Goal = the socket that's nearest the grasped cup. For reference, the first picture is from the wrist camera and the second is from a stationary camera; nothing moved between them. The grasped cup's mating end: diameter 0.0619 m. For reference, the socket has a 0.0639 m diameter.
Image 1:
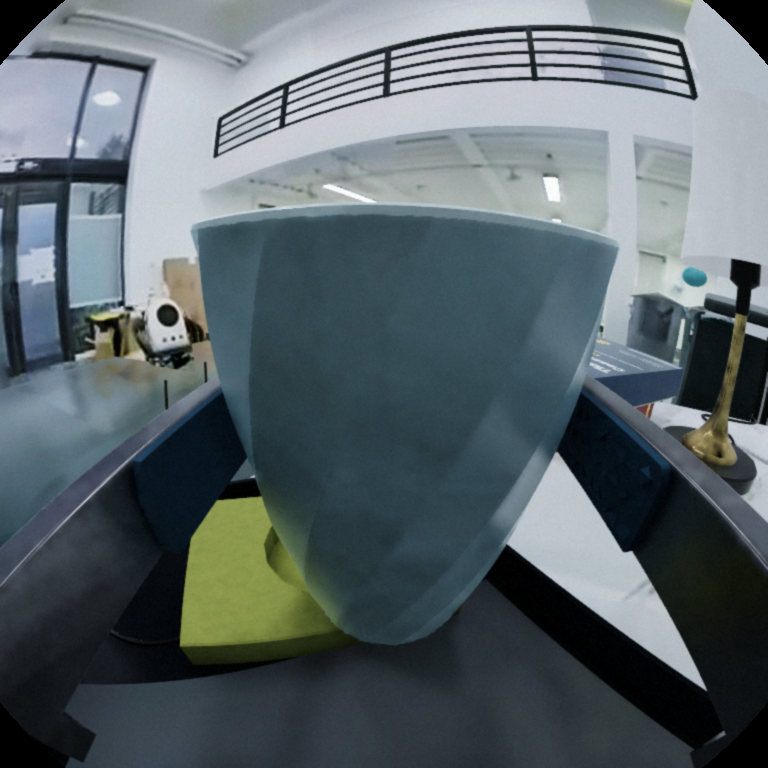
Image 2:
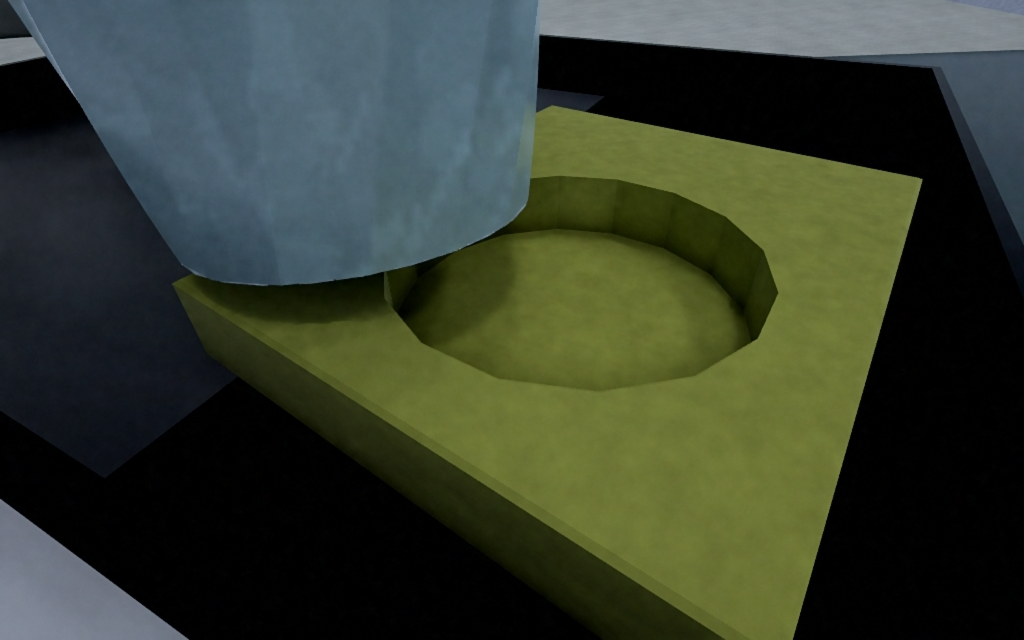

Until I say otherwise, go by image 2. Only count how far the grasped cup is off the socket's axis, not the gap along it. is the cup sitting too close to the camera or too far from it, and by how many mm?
too far from the camera, 10.9 mm
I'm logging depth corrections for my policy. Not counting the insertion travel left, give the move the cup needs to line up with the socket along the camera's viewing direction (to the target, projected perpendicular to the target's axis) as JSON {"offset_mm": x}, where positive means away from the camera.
{"offset_mm": -10.9}
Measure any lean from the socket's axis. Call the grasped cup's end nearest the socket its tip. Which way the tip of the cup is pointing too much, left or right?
It points too much to the right.
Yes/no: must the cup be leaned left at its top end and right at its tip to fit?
no
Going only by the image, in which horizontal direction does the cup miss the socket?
Leftward
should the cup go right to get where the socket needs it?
yes
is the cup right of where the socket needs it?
no
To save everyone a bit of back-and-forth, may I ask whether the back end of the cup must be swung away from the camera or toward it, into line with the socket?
Toward
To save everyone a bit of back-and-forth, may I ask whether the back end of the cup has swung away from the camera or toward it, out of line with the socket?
Away
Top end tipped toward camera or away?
away
